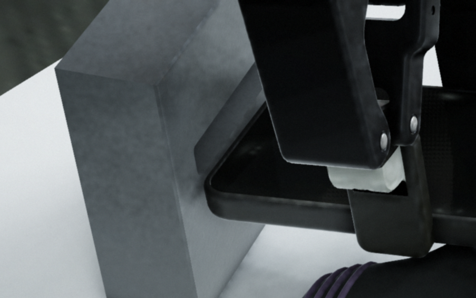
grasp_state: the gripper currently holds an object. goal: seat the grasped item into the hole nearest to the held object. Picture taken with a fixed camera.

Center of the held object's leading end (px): [242, 144]
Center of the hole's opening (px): [244, 95]
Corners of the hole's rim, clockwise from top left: [287, 15], [292, 46], [198, 180], [193, 148]
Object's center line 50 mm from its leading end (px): [393, 157]
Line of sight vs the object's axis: 63°
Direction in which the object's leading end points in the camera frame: [-0.88, -0.08, 0.46]
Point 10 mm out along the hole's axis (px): [274, 100]
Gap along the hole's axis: 0.002 m
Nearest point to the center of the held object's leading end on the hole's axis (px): [250, 96]
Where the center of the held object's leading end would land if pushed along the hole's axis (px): [236, 143]

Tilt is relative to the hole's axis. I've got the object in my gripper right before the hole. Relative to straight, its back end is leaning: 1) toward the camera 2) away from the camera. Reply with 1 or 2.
1

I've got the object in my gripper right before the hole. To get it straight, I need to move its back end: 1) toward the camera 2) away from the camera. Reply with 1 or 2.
2

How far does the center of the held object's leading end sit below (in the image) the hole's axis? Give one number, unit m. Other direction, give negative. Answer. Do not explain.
0.015

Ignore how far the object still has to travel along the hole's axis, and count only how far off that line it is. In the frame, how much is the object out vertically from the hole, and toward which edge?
15 mm, toward the bottom edge

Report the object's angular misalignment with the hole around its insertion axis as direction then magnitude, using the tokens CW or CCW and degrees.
CW 4

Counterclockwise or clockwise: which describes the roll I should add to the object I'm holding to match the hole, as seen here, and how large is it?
Counterclockwise, 4°.

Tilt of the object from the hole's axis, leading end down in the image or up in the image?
Down
